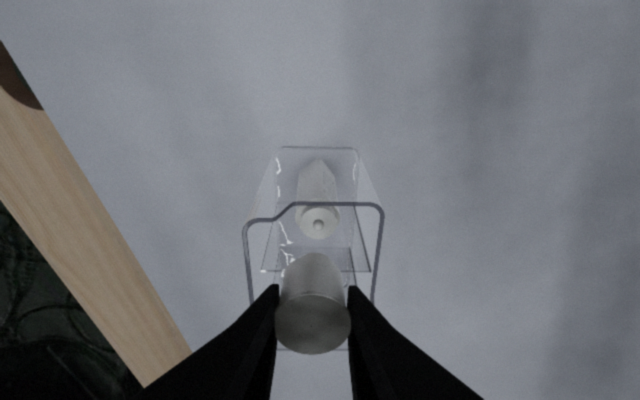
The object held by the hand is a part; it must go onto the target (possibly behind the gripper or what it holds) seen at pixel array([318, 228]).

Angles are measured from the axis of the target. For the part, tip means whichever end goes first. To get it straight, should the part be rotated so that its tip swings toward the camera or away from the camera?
Toward the camera
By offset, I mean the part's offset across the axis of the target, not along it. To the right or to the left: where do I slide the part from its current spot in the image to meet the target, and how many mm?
To the right, 2.5 mm
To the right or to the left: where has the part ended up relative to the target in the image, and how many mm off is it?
To the left, 2.5 mm
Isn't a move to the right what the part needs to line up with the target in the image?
Yes
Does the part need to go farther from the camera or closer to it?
Closer to the camera, by 3.2 mm.
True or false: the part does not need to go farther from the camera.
True
